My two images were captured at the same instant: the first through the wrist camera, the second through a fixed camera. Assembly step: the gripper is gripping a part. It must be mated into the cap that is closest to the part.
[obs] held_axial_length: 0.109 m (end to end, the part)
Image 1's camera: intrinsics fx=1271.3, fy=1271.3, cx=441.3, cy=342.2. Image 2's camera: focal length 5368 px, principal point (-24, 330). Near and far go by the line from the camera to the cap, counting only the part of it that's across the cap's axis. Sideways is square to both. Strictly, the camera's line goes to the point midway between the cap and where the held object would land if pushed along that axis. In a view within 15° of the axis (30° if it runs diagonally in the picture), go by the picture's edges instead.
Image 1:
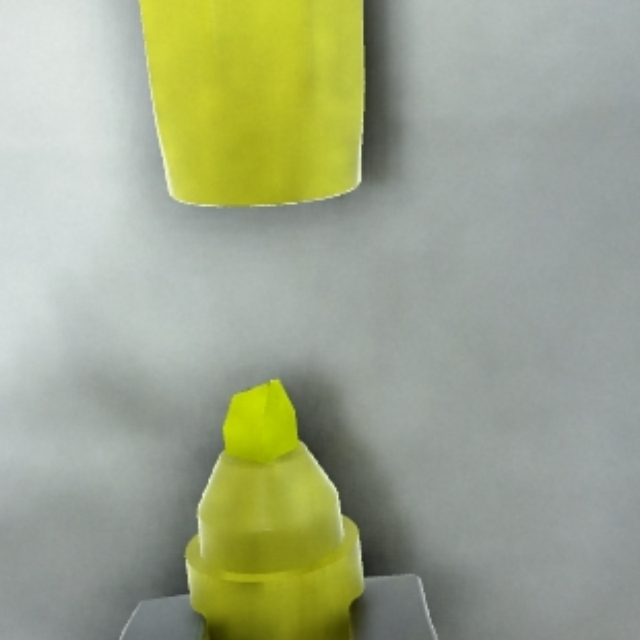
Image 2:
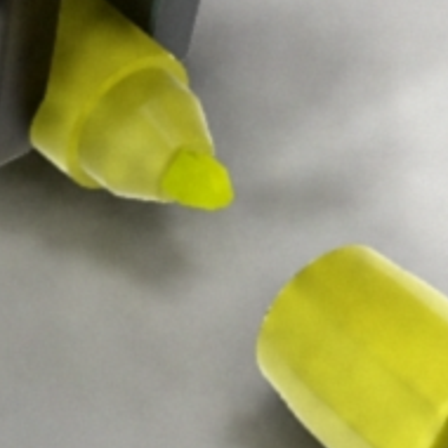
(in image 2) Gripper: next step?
It's lined up and straight, so guide it straight in.
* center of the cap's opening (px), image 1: (265, 188)
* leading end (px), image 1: (258, 377)
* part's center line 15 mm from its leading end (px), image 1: (275, 533)
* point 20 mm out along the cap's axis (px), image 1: (283, 410)
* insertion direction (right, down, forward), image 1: [-0.04, -0.96, -0.29]
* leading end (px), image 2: (227, 208)
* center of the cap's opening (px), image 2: (319, 313)
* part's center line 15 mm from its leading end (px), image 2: (130, 126)
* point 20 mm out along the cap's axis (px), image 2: (191, 200)
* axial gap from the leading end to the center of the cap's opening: 16.7 mm
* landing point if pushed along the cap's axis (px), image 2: (334, 301)
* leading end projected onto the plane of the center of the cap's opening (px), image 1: (242, 190)
